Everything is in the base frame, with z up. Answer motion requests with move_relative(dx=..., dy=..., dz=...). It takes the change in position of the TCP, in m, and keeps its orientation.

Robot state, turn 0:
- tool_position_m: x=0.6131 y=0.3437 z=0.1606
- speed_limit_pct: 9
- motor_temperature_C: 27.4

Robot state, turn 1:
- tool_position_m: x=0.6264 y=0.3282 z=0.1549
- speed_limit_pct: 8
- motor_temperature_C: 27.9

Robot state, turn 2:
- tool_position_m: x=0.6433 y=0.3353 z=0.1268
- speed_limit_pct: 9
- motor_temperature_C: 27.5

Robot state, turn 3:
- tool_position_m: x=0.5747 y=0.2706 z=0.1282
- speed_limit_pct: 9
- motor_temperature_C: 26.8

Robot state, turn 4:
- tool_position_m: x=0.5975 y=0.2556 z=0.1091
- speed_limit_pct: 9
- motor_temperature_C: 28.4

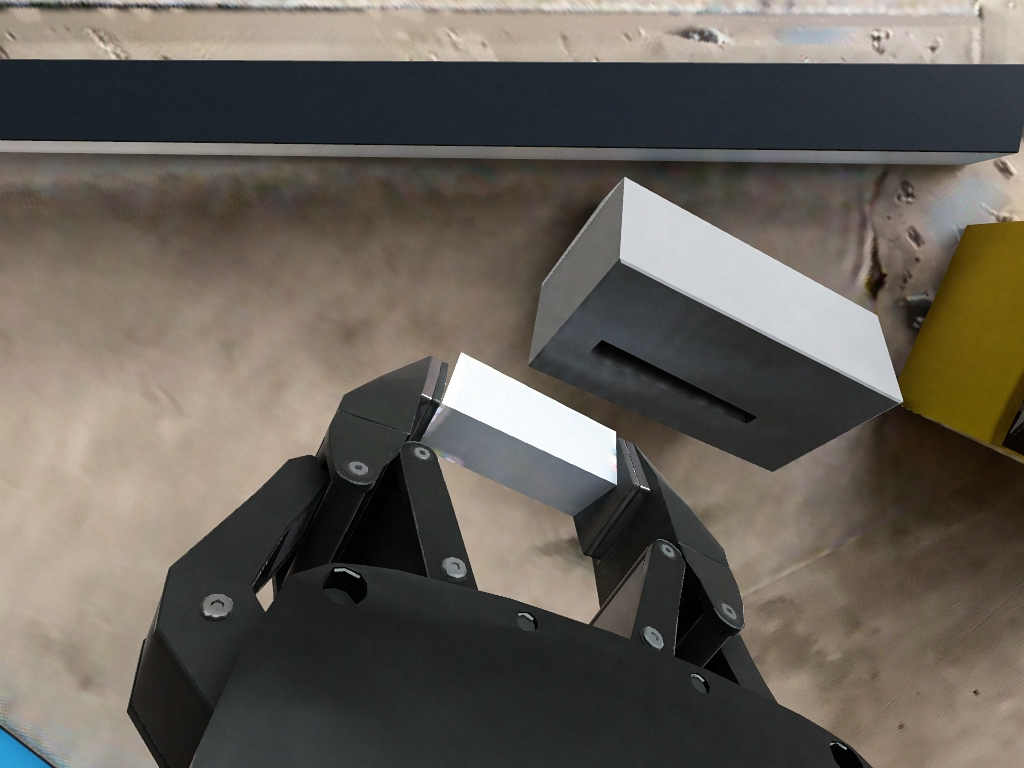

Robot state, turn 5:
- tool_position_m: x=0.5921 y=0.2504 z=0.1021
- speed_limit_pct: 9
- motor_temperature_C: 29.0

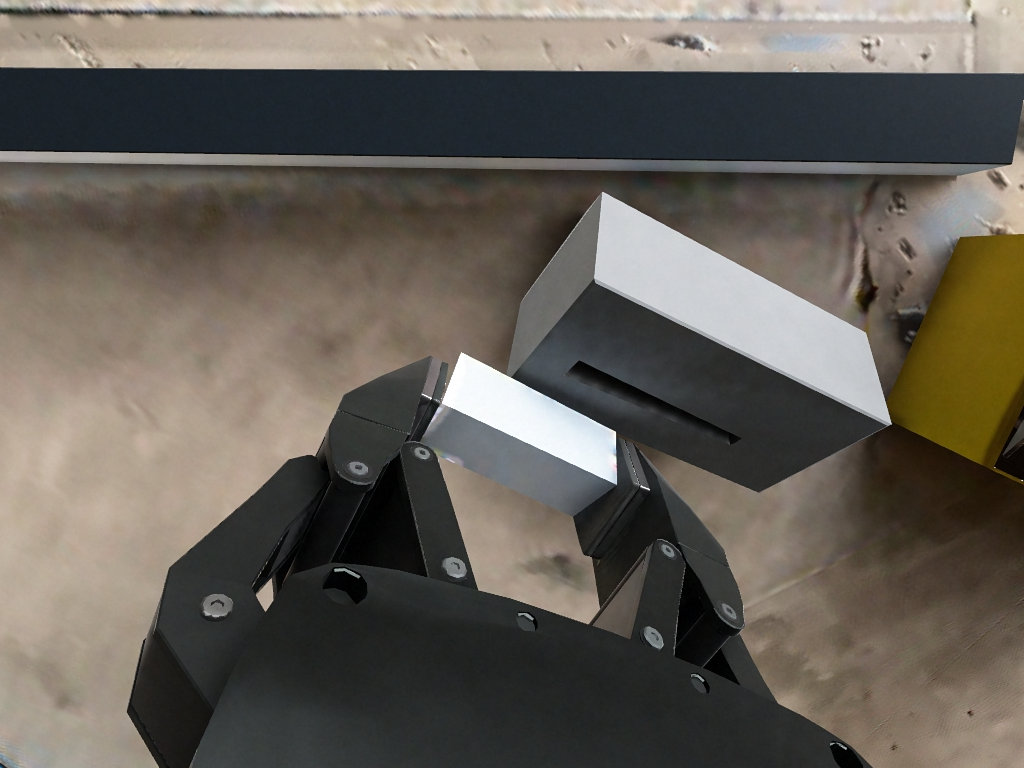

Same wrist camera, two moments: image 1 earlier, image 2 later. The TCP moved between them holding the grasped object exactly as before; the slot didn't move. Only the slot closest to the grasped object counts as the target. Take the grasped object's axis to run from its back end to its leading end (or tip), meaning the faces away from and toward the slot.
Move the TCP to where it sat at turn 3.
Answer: move_relative(dx=-0.0174, dy=0.0202, dz=0.0261)

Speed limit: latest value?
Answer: 9%
